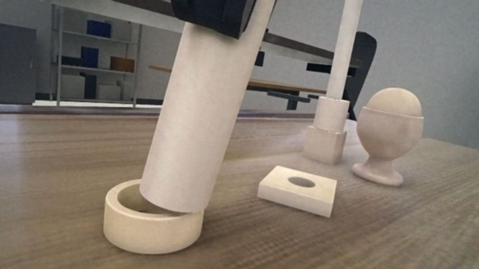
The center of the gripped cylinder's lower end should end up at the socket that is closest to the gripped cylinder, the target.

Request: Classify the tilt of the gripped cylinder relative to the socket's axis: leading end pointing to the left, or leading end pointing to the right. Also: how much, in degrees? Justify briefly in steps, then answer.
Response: Leading end at (174, 194)
50 mm back along its center line: (209, 79)
If it were straight, that would be at (188, 75)
The difference has a component of 21.1 px to the right
At about 2.6 px/mm, that's 21.1 / 2.6 = 8.1 mm
Its tail end leans asin(8.1 / 50) = 9° that way, so its leading end points to the left
So: 9° left

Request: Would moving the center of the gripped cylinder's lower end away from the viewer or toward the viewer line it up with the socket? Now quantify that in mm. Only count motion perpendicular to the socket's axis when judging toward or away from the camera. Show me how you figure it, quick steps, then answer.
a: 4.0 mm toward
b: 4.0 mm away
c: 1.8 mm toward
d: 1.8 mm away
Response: Leading end at (174, 194), socket at (157, 195)
Gap along the axis ≈ 2.5 mm
Pushed straight in, it lands at (173, 200)
Its miss has a component of 4.0 px toward the viewer
Scale that way ≈ 1.0 px/mm
Offset = 4.0 / 1.0 = 4.0 mm
So: b
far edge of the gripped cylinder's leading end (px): (175, 181)
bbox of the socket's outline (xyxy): [116, 180, 195, 213]
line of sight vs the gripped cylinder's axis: 66°
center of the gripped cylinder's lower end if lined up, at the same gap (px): (158, 189)
